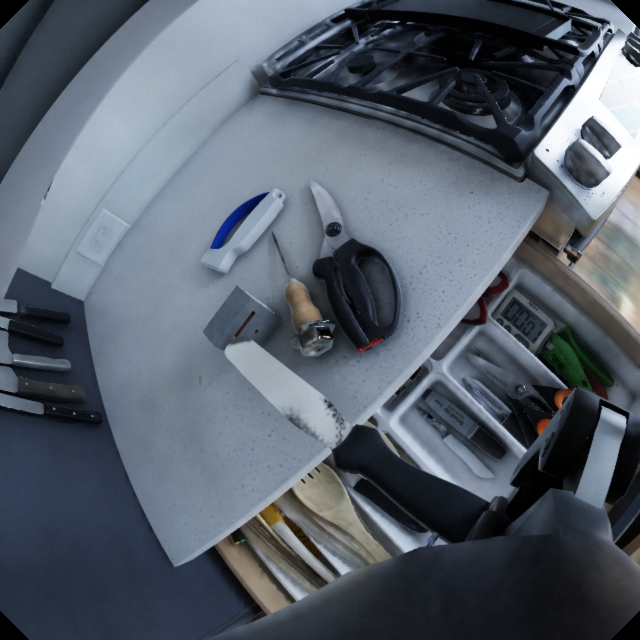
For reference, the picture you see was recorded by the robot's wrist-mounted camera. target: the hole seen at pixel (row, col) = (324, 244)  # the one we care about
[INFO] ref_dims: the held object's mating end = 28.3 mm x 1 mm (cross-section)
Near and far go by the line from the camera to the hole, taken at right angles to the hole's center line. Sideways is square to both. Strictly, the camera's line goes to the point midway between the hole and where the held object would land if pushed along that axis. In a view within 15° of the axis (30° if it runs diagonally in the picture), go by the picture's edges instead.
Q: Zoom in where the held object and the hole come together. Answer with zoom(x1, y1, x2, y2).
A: zoom(170, 290, 320, 440)
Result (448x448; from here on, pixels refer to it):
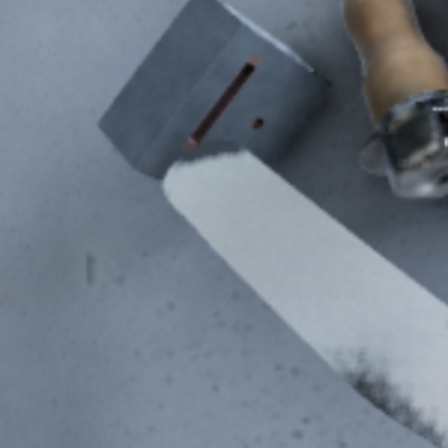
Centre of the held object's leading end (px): (185, 155)
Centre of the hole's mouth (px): (221, 104)
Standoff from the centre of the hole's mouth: 8 mm
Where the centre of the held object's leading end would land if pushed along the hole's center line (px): (173, 141)

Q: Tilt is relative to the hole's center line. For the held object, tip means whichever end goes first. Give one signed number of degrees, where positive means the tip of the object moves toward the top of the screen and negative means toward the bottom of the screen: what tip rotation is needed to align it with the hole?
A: 4

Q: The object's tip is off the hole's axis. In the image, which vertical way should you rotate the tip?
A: Up

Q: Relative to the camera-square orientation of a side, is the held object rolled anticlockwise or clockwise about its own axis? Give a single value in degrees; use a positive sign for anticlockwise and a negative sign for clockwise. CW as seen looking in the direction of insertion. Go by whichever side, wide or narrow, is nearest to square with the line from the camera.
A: -14

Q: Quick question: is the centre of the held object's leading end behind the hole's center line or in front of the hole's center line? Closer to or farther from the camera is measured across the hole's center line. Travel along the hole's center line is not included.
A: In front

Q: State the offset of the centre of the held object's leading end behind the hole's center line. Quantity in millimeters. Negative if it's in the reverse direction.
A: -4

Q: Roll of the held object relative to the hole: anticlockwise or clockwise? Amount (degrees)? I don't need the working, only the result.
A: 26° clockwise

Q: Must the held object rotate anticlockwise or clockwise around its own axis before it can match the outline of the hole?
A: Anticlockwise

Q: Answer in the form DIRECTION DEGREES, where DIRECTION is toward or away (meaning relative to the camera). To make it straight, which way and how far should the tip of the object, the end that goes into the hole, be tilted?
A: toward 13

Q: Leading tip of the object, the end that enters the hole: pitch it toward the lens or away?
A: Toward the lens
